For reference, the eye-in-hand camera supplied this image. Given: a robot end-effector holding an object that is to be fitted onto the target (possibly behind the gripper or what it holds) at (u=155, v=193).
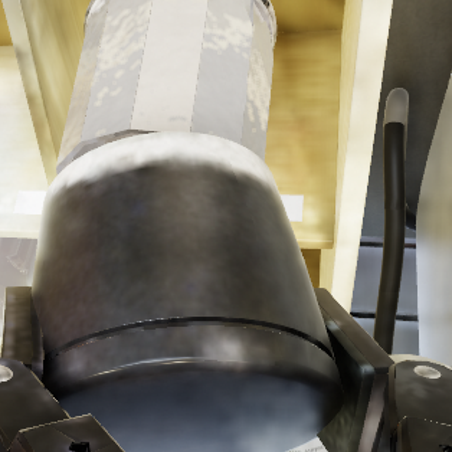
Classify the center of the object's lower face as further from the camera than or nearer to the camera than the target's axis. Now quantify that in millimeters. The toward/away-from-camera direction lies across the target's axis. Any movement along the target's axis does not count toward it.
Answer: nearer, 13.9 mm
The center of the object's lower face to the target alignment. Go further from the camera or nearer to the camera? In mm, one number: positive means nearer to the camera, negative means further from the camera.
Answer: -13.9
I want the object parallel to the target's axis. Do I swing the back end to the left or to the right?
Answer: left
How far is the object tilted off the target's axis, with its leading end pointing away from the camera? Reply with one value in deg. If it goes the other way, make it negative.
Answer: 3
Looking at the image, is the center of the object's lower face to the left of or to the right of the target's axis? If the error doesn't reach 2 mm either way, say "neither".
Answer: neither
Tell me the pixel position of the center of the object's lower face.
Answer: (156, 204)
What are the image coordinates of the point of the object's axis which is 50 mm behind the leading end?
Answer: (175, 422)
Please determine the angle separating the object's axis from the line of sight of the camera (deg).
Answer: 55°
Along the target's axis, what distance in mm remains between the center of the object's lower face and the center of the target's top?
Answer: 11.9 mm
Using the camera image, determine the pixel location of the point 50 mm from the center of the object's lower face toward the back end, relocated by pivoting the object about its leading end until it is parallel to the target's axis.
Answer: (124, 422)
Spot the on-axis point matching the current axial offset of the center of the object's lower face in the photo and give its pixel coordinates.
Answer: (149, 235)
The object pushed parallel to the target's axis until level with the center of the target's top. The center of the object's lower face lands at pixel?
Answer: (163, 160)
